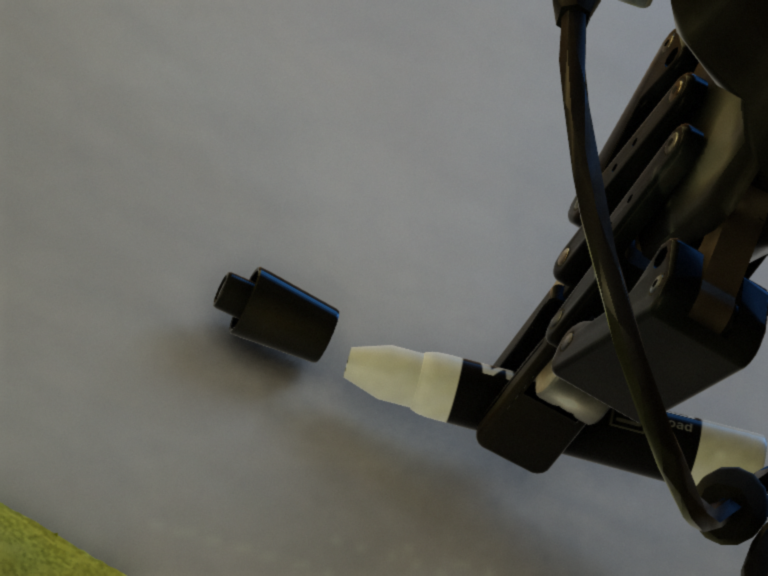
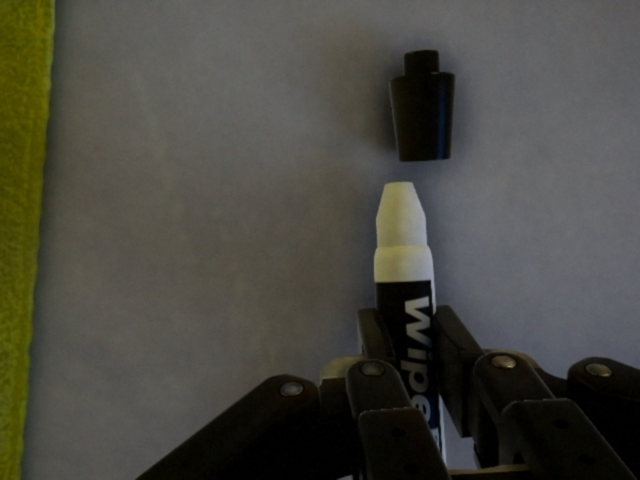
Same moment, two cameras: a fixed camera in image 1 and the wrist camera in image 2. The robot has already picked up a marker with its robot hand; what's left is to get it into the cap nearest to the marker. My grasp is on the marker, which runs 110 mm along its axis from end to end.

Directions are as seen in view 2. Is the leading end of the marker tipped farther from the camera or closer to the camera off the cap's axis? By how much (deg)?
farther, 12 deg
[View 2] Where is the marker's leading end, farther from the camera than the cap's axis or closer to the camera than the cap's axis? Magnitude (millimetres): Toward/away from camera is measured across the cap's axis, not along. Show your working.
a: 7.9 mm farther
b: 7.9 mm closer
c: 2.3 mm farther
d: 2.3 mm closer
View 2: leading end at (398, 183), cap at (424, 158)
View 1: leading end at (347, 362), cap at (325, 336)
Let g be the gap along the axis, d the offset away from view 2's camera, and s the offset to the right in view 2
s ≈ -7.8 mm
In view 2 it looks 6.9 mm out along the axis: 1.0 g - 0.03 d = 6.9
In view 1 it looks 3.8 mm across the axis (down is positive): 0.71 d - 0.7 s = 3.8
Solving: g = 6.8 mm, d = -2.3 mm
Answer: d
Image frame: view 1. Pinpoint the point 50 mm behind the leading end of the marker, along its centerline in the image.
(534, 411)
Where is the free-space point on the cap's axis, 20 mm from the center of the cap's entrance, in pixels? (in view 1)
(394, 367)
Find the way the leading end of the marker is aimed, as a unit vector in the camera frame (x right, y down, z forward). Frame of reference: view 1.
[-0.97, -0.26, -0.03]
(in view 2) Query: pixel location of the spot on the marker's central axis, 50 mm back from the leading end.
(407, 354)
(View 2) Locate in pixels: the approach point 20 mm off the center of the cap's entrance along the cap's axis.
(426, 225)
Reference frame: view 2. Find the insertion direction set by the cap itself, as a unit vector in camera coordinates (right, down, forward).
[-0.06, -0.98, -0.16]
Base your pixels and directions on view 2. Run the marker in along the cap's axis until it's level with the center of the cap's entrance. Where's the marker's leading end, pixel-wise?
(397, 160)
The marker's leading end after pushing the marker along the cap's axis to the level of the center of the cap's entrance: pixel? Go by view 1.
(323, 351)
